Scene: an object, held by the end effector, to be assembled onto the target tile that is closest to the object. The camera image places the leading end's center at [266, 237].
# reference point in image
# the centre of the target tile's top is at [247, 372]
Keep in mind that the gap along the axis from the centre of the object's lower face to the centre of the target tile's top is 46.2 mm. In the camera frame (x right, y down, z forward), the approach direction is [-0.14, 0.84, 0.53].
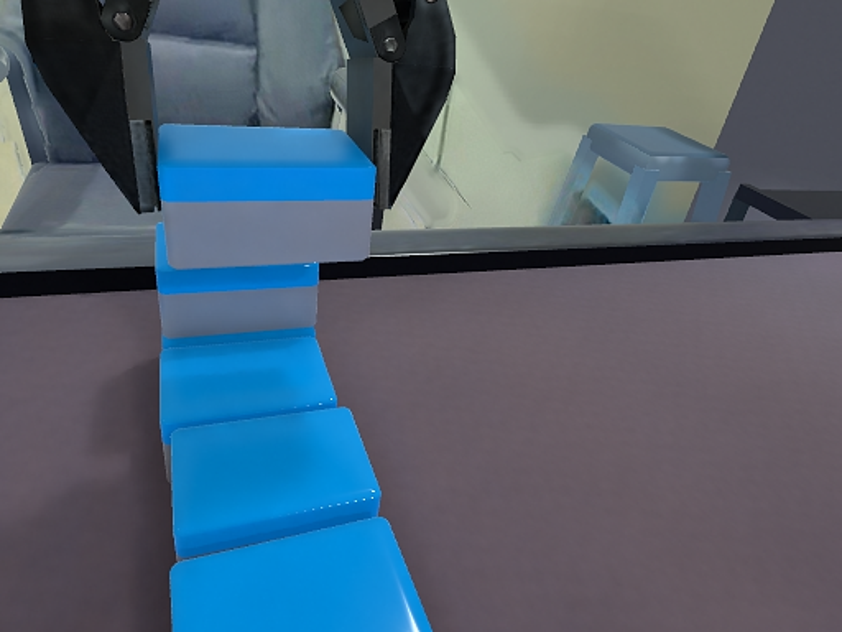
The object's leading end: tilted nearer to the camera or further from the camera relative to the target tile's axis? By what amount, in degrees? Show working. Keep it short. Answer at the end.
If it were straight, the object would be seen about 64° from end-on
It's seen about 66° from end-on
Its back end leans 66 - 64 = 2° further from the camera, so its leading end points nearer to the camera
Final answer: nearer, 2°
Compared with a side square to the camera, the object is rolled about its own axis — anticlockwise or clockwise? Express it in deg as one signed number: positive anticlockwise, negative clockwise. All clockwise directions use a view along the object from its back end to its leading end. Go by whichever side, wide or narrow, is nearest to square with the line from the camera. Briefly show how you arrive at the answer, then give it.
Across its leading end, its midline runs from [168, 241] to [354, 235]
Square to the camera, that would run from [168, 236] to [356, 239]
So it's rolled about 7° anticlockwise
Final answer: 7
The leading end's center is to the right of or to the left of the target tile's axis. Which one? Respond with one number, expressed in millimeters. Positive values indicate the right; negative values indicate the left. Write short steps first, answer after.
Leading end at [266, 237], target tile at [247, 372]
Gap along the axis ≈ 46.2 mm
Pushed straight on, it lands at [266, 366]
Its miss has a component of 18.8 px to the right
Scale that way ≈ 3.23 px/mm
Offset = 18.8 / 3.23 = 5.8 mm
Final answer: 5.8
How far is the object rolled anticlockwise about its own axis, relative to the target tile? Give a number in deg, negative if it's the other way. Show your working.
Across its leading end, its midline runs from [168, 241] to [354, 235]
Matched to the target tile, that would run from [168, 241] to [354, 235]
So it's rolled about 0°
Final answer: 0
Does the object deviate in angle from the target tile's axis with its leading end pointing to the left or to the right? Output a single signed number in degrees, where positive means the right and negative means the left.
1
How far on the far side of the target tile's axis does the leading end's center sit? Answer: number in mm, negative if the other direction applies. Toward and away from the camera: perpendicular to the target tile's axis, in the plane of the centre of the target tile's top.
2.7
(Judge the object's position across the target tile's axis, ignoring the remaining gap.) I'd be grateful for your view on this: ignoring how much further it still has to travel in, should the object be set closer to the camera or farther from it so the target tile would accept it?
closer
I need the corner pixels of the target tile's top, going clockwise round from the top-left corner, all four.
[159, 346], [315, 333], [339, 400], [159, 422]
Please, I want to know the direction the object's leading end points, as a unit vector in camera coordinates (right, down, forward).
[-0.12, 0.85, 0.51]
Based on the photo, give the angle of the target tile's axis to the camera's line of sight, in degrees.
51°
